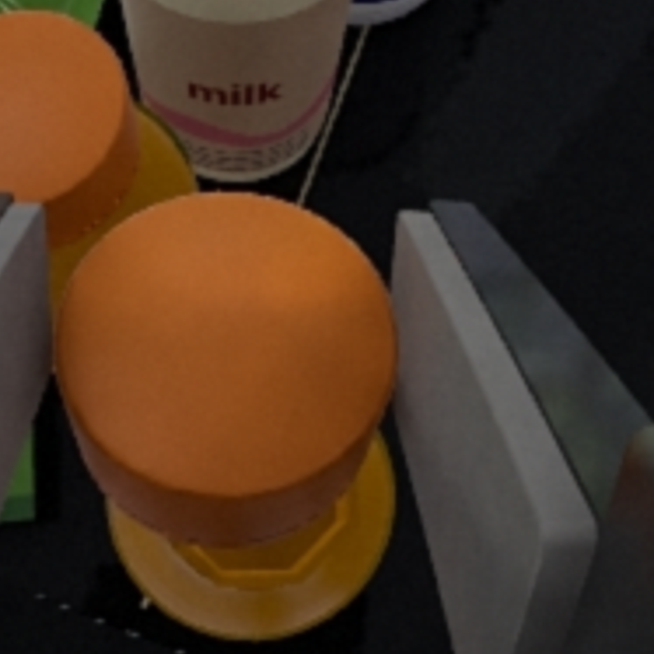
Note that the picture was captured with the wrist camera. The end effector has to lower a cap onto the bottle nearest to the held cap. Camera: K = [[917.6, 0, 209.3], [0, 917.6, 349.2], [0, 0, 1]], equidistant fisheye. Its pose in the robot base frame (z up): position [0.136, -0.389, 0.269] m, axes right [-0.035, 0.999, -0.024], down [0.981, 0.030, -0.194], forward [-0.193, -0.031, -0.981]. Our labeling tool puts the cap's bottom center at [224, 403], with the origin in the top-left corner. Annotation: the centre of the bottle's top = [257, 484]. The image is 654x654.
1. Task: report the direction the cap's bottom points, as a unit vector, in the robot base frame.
[0.25, -0.01, -0.97]
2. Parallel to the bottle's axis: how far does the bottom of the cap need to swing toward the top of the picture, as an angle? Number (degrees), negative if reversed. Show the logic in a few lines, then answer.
Bottom at [224, 403]
10 mm back along its center line: [225, 364]
If it were straight, that would be at [223, 389]
The difference has a component of 25.6 px toward the top of the picture
At about 10.12 px/mm, that's 25.6 / 10.12 = 2.5 mm
Its tail end leans asin(2.5 / 10) = 14° that way, so its bottom points toward the bottom of the picture
Answer: 14
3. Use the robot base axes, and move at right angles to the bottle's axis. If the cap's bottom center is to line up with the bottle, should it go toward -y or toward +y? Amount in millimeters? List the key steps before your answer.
Move to the right ≈ 4.0 mm, along [-0.03, 1.00, 0.00]
Move toward the bottom of the picture ≈ 8.0 mm, along [1.00, 0.03, 0.00]
y: 4.0 × 1.0 + 8.0 × 0.03 = 4.2 mm
Answer: +y, 4.2 mm
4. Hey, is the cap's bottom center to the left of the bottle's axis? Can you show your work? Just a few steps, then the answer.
Bottom at [224, 403], bottle at [257, 484]
Gap along the axis ≈ 15.7 mm
Pushed straight on, it lands at [225, 420]
Its miss has a component of 31.9 px to the left
Scale that way ≈ 8.06 px/mm
Offset = 31.9 / 8.06 = 4.0 mm
Answer: Yes
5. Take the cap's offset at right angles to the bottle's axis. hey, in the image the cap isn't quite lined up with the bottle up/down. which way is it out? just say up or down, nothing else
up
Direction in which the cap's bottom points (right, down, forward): [0.00, 0.44, 0.90]
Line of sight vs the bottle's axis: 3°
